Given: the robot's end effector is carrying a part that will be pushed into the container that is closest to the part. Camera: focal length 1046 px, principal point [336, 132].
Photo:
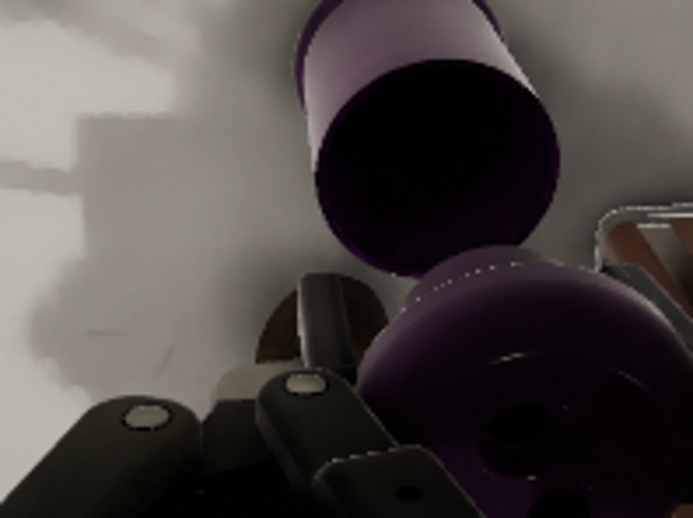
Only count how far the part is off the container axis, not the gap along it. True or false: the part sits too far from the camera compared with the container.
True

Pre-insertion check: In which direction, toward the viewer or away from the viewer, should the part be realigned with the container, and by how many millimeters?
Toward the viewer, 10.0 mm

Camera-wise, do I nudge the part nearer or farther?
nearer
